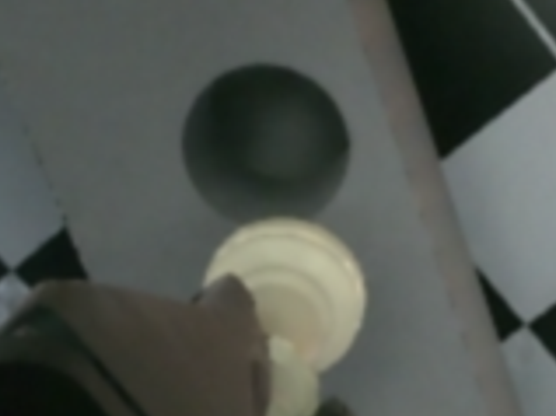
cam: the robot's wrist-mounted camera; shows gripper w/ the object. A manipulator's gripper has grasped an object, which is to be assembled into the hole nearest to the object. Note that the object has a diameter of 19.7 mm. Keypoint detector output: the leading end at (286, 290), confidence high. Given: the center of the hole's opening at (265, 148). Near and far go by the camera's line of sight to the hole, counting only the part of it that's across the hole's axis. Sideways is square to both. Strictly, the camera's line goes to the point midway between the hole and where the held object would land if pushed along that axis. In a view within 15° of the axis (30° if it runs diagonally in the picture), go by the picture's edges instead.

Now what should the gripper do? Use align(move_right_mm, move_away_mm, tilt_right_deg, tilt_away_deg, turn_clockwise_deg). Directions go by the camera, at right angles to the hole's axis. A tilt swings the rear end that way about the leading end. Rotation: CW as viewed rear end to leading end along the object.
align(-9.1, -6.9, -1, -5, 0)
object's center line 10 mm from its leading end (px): (275, 326)
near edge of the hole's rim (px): (294, 70)
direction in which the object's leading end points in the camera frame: [0.10, -0.50, 0.86]
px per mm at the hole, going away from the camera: 7.0
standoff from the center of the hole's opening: 30.4 mm
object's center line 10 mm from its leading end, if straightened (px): (277, 319)
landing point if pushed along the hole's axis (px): (309, 217)
